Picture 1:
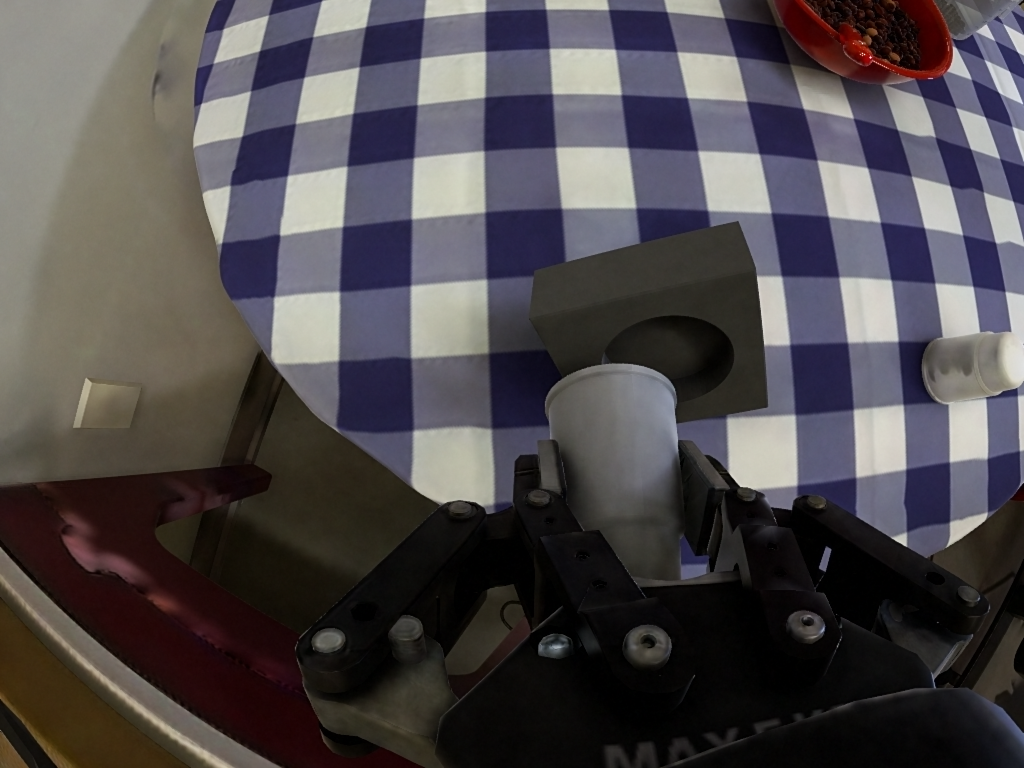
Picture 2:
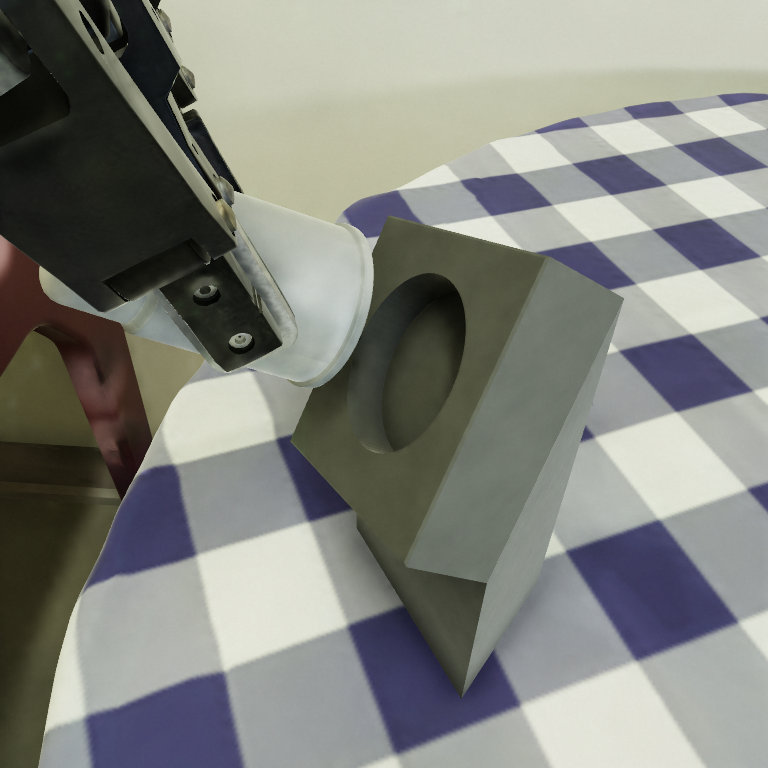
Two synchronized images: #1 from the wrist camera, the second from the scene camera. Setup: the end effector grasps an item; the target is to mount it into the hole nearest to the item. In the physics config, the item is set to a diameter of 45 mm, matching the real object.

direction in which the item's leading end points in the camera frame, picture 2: [0.80, 0.20, 0.57]

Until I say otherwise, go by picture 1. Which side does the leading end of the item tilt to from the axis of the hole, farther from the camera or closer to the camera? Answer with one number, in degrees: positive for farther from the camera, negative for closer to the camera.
-3.6

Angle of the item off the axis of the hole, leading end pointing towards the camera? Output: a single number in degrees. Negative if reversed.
3.6
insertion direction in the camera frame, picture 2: [0.79, 0.29, 0.53]
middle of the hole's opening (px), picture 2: (401, 361)
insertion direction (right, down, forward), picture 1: [0.11, -0.78, 0.61]
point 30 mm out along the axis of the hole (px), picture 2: (301, 323)
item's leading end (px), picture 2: (324, 306)
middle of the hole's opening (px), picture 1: (668, 364)

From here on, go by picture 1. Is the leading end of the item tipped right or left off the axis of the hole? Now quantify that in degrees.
3.7° left

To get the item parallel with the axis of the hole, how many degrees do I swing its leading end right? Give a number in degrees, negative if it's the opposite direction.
3.7
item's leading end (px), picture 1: (610, 403)
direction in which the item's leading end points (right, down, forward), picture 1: [0.03, -0.82, 0.58]
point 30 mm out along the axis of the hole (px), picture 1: (675, 434)
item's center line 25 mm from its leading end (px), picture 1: (616, 469)
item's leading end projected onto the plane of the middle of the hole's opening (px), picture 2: (372, 326)
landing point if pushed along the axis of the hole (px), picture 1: (610, 367)
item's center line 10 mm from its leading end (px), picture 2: (292, 296)

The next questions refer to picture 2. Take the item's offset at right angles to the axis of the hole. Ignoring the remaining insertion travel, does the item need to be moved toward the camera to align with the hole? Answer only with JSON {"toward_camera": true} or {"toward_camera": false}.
{"toward_camera": true}

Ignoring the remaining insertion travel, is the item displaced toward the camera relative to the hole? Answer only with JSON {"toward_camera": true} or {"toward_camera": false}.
{"toward_camera": false}
